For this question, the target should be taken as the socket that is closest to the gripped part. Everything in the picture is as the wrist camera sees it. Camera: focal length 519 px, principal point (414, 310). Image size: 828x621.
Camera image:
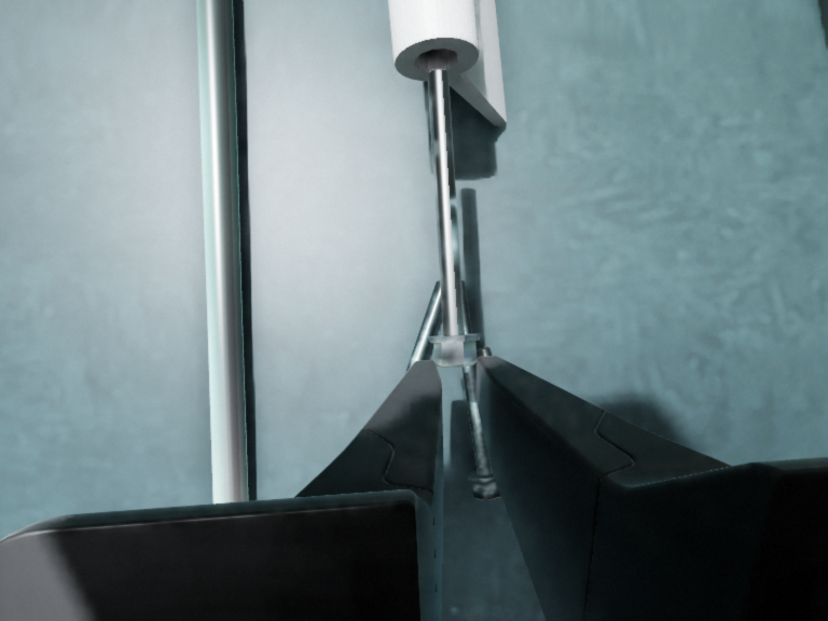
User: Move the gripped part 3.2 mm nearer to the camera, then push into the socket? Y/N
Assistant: No. That move goes the wrong way. Shift the gripped part 3.2 mm further from the camera. Then push it straight in.
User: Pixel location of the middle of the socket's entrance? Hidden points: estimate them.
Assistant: (436, 60)
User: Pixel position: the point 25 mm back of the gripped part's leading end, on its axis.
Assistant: (445, 192)
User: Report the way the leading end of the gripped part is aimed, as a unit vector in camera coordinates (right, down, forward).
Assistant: [-0.06, -1.00, 0.03]
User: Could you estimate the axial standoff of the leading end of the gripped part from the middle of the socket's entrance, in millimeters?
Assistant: 4.0
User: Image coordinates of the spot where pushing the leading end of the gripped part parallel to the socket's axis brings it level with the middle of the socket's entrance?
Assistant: (436, 53)
